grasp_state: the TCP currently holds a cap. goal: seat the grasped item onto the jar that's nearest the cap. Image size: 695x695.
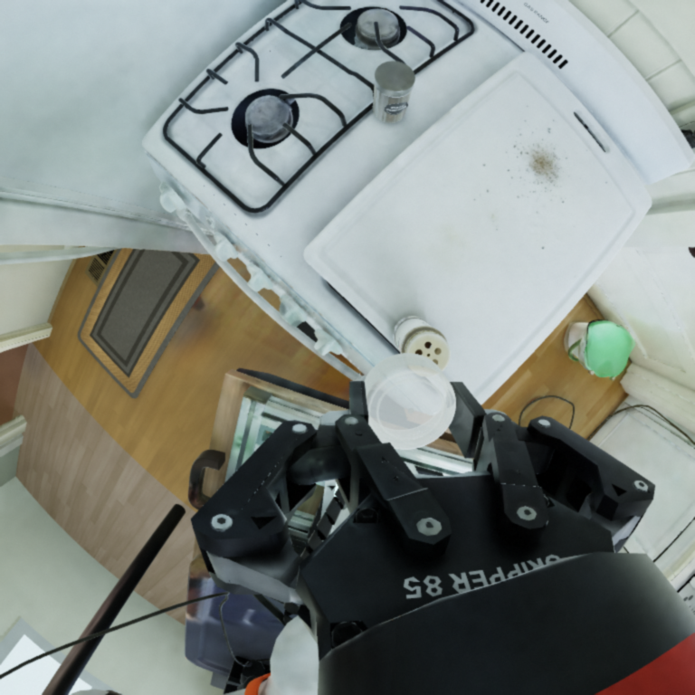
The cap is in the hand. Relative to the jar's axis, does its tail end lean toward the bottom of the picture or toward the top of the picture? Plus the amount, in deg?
6° down

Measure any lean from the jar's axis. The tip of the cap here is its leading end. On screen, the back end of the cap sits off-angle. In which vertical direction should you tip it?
Up

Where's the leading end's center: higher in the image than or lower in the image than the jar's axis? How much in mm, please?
9.2 mm higher

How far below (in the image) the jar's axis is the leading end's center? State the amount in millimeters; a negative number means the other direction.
-9.2
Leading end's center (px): (404, 394)
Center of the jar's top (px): (428, 355)
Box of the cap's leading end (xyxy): [361, 353, 446, 431]
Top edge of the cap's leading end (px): (407, 352)
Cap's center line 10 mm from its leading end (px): (408, 403)
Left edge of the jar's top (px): (406, 355)
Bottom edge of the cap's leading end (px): (401, 431)
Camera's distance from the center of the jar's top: 29.9 cm
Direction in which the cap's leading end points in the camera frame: [-0.01, -0.31, 0.95]

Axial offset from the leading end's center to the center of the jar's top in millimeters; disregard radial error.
Unclear from this far: about 113 to 144 mm. A closer look would settle it.
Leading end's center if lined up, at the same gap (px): (472, 409)
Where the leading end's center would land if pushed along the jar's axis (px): (386, 344)
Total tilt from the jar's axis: 6°
